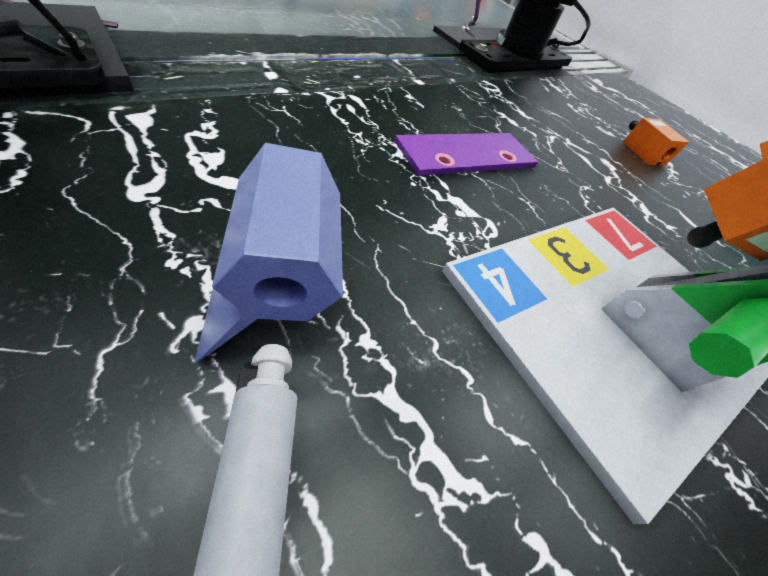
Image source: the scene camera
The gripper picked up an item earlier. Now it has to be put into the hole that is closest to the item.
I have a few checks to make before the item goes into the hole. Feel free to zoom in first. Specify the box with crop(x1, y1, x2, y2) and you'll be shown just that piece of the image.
crop(70, 186, 460, 576)
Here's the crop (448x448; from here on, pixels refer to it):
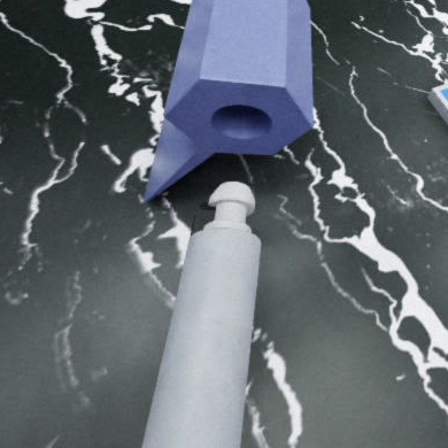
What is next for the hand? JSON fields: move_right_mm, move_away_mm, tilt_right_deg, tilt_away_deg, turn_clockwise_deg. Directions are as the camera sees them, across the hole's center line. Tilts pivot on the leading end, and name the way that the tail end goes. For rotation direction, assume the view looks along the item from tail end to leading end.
{"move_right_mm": 0.1, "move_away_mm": -1.9, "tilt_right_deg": 3, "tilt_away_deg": 4, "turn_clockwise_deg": 0}
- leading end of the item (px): (234, 188)
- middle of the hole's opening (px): (242, 122)
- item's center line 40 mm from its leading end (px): (204, 374)
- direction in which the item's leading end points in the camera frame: [-0.07, -0.76, 0.64]
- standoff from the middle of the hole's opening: 19 mm
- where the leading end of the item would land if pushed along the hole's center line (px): (241, 126)
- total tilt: 5 degrees
